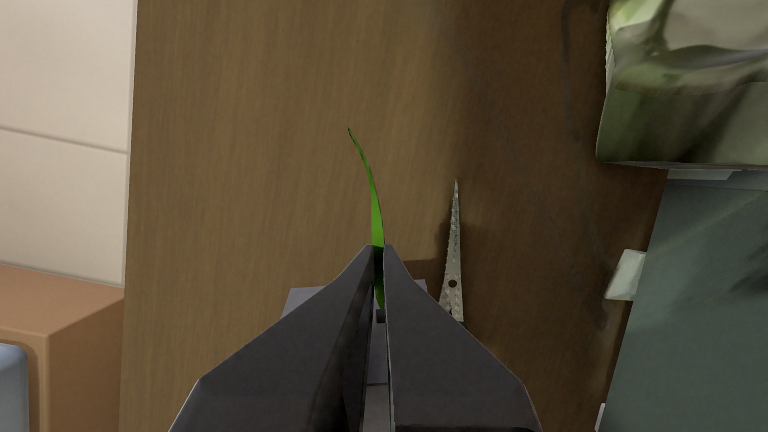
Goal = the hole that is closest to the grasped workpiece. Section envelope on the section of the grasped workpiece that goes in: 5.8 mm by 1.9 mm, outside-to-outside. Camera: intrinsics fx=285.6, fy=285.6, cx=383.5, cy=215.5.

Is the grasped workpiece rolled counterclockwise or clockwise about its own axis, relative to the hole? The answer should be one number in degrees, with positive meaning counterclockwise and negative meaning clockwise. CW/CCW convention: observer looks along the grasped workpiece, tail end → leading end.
-10

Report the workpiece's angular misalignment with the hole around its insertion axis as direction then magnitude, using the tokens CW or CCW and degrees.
CW 10

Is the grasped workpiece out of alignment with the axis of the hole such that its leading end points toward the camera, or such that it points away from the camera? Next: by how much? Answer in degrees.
away, 1°

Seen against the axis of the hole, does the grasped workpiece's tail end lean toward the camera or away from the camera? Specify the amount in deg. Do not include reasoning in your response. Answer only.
toward, 1°

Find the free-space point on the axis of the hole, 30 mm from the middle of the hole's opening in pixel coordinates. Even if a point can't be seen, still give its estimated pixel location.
(383, 265)

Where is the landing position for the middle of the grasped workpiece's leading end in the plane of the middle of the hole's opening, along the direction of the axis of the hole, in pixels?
(382, 310)

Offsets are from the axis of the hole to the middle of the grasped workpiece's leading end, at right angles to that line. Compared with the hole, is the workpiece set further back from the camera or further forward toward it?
Further back

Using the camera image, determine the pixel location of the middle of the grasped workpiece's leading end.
(382, 307)

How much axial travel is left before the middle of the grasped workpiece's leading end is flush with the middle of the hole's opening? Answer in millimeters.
2 mm

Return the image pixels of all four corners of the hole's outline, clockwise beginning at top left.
(375, 309), (400, 307), (401, 321), (375, 323)

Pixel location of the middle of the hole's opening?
(388, 315)

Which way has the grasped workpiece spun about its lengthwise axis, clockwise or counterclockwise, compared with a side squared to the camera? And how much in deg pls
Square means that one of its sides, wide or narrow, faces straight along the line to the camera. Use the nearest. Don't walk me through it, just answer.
clockwise, 13°

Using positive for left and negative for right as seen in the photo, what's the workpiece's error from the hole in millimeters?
+2 mm
